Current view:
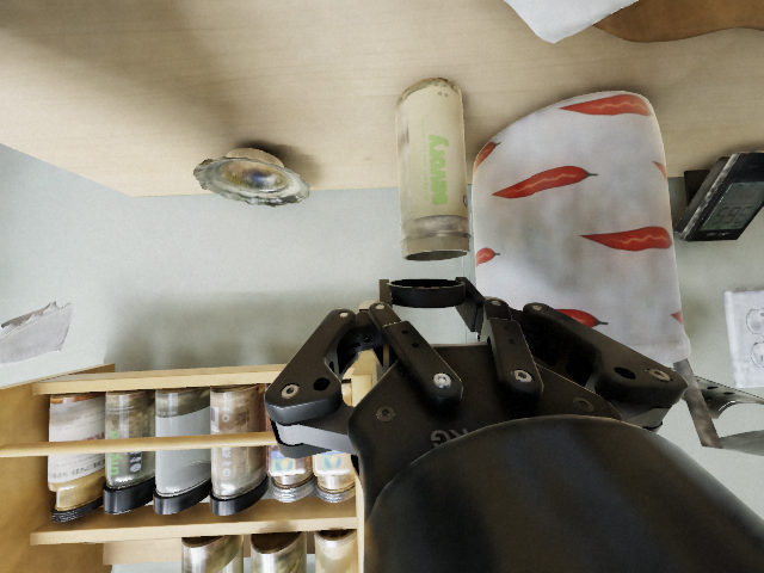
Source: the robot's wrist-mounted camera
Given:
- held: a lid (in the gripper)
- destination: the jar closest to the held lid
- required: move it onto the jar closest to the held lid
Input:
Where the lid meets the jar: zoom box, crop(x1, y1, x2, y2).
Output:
crop(340, 200, 500, 360)
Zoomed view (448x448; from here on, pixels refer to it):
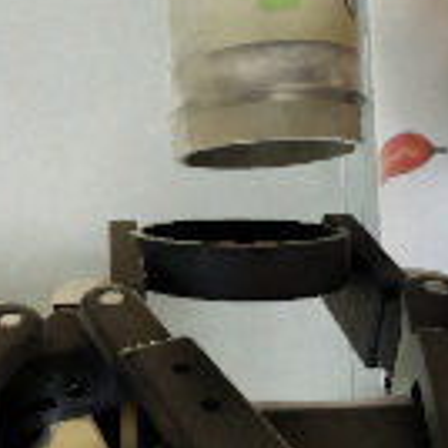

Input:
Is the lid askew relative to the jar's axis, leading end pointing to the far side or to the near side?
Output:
near side

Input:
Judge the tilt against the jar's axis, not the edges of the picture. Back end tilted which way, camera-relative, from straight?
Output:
Away from the camera.

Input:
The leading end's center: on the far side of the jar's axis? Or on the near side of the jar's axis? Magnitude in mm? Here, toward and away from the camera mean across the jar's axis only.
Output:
Unclear from this view: probably between 7 mm to the near side and 14 mm to the far side. A closer look or another angle would help.
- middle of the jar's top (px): (266, 155)
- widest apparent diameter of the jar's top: 190 px
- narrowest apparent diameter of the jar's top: 29 px
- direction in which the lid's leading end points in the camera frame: [-0.02, -0.99, -0.14]
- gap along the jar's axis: 17 mm
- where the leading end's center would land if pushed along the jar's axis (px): (233, 155)
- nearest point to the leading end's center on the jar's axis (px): (269, 228)
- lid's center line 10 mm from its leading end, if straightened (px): (239, 272)
